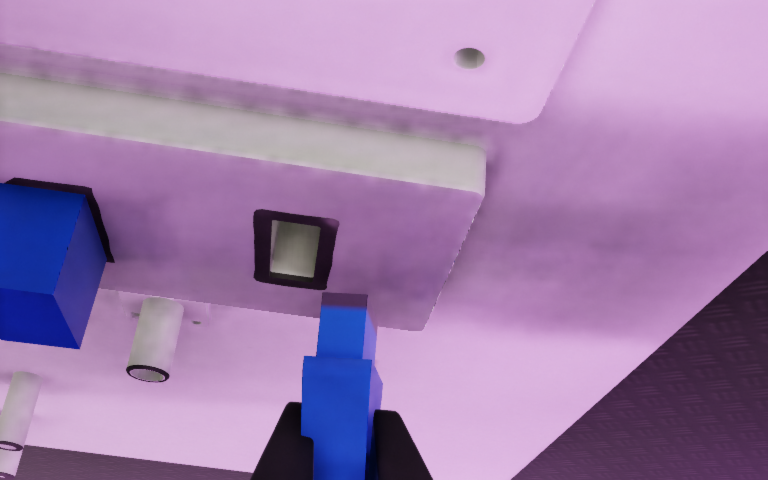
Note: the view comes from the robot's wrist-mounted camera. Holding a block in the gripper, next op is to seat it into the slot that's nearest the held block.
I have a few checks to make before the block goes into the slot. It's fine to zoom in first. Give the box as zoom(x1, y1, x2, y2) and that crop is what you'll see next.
zoom(170, 20, 630, 480)
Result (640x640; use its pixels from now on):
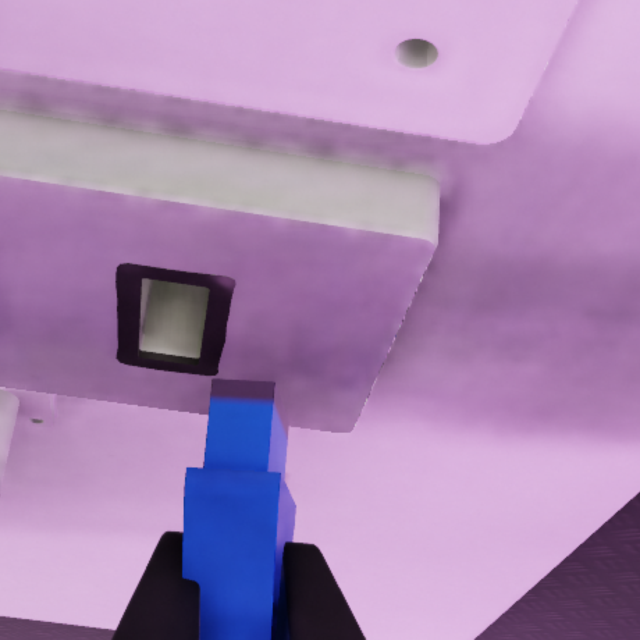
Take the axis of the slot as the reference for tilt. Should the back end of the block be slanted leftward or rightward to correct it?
It should be slanted leftward.
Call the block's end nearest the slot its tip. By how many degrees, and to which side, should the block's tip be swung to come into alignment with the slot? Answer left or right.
2 degrees, right
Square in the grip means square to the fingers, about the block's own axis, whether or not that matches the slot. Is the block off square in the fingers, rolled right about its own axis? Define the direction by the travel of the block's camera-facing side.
No
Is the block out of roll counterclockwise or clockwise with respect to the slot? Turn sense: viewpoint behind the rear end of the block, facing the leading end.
Counterclockwise
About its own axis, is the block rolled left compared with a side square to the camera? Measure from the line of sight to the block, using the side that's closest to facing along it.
Yes
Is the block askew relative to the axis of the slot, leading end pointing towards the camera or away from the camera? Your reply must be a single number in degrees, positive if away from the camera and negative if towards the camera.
-11
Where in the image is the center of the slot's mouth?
[171, 324]
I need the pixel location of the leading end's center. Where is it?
[253, 401]
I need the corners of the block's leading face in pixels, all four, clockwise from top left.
[211, 378], [275, 381], [289, 421], [233, 418]
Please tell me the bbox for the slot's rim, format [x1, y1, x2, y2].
[136, 277, 210, 366]
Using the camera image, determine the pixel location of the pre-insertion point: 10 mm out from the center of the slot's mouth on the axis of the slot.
[158, 405]
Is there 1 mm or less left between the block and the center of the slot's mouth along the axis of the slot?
No
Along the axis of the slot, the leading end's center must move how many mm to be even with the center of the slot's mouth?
8.2 mm
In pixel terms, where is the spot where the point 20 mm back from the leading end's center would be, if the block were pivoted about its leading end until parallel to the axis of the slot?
[232, 579]
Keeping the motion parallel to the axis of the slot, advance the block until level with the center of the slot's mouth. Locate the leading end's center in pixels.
[260, 335]
